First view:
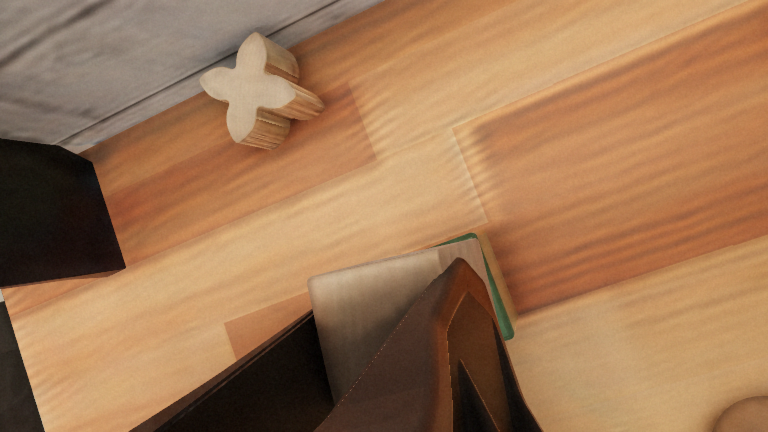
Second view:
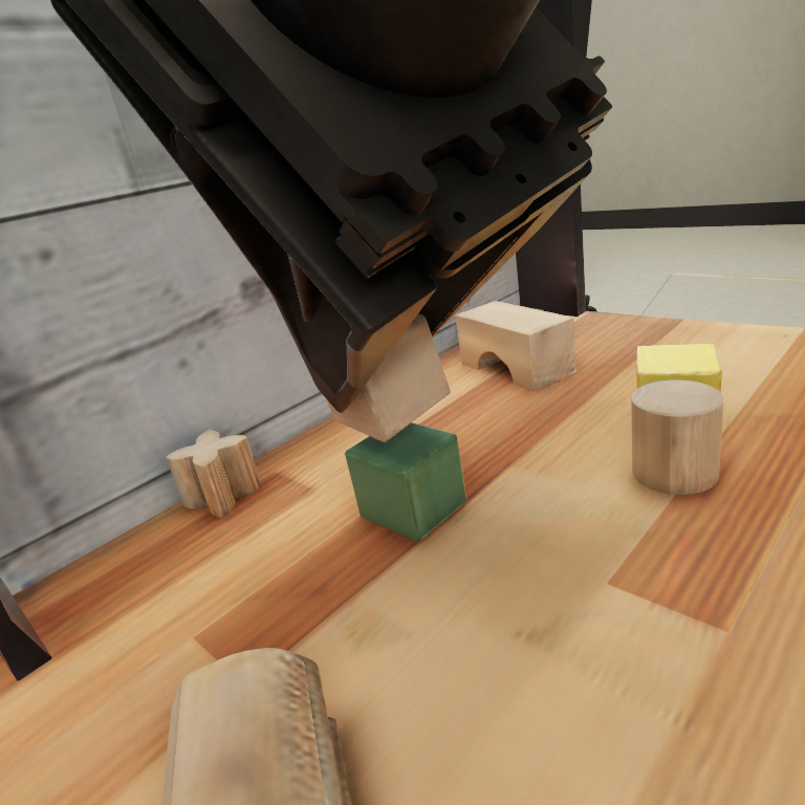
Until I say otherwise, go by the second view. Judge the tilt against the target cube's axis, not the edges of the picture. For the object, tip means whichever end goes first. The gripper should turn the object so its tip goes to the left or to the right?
So the tip goes to the left.
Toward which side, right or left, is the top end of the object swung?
left
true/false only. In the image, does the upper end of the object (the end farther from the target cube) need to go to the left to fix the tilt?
false
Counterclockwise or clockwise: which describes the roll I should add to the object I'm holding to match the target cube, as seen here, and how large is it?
Counterclockwise, 7.7°.
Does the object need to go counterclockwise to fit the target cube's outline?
Yes
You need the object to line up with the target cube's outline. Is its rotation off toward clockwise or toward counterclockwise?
It's off toward clockwise.
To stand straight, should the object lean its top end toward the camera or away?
away
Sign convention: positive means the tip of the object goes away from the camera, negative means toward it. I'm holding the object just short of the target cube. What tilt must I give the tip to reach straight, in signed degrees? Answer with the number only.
-4.8
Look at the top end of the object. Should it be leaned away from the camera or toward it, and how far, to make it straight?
Away from the camera, 4.8 degrees
